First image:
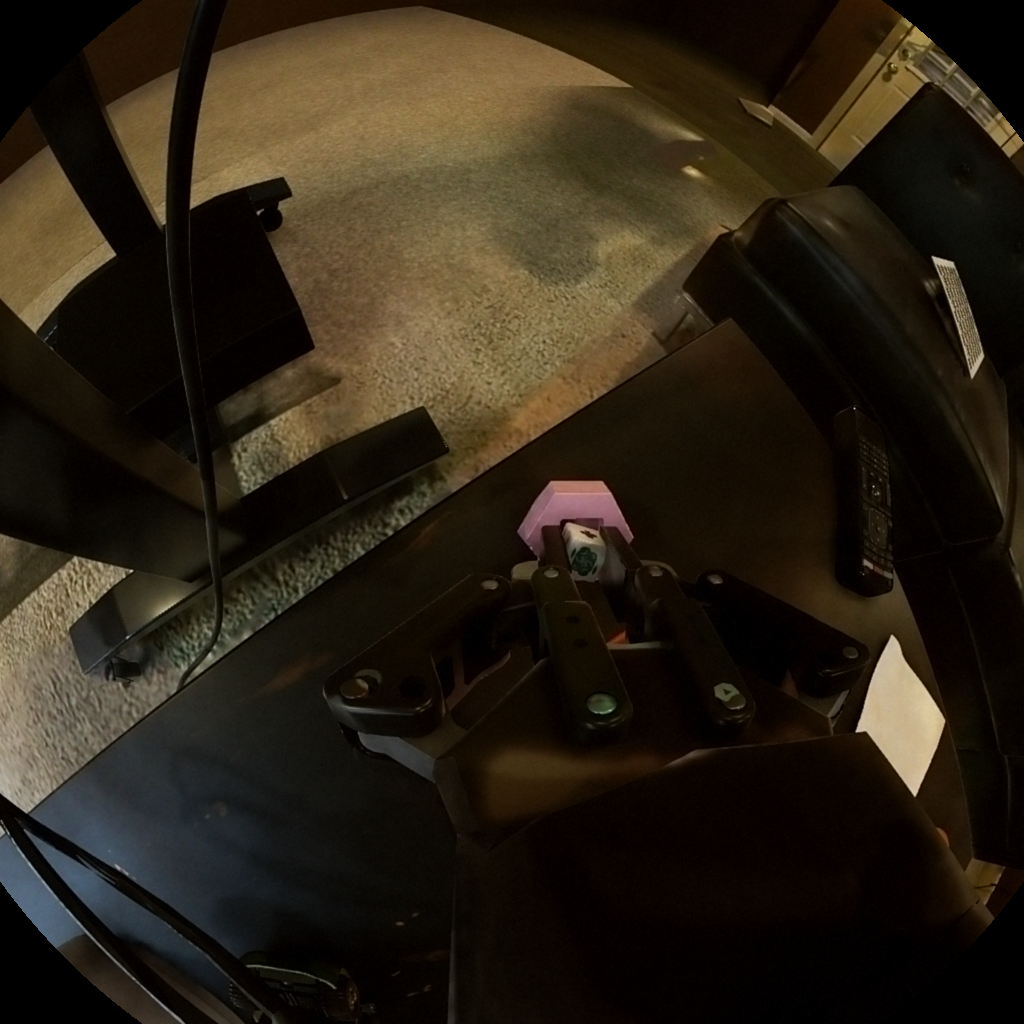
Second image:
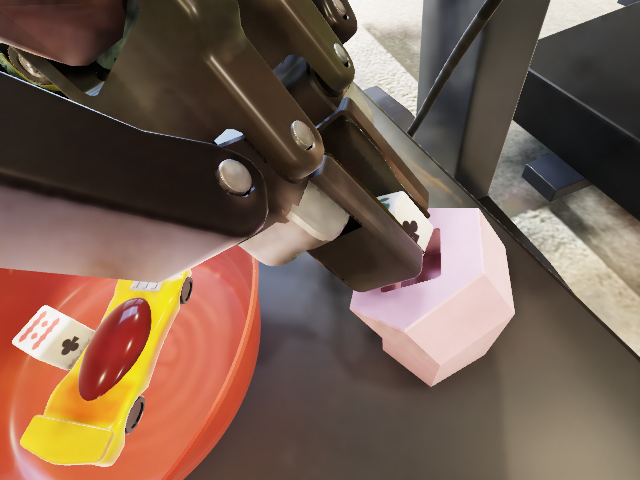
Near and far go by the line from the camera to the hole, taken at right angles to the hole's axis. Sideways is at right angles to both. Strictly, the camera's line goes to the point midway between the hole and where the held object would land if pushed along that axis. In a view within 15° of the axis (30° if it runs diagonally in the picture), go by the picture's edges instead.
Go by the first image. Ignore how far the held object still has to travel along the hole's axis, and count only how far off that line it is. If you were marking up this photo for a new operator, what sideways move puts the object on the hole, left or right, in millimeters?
Right, 2 mm

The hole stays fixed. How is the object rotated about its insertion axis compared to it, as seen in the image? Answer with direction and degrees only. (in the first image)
clockwise 19 degrees

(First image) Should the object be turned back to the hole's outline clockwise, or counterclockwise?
counterclockwise

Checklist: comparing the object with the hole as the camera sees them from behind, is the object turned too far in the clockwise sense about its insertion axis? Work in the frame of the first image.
Yes
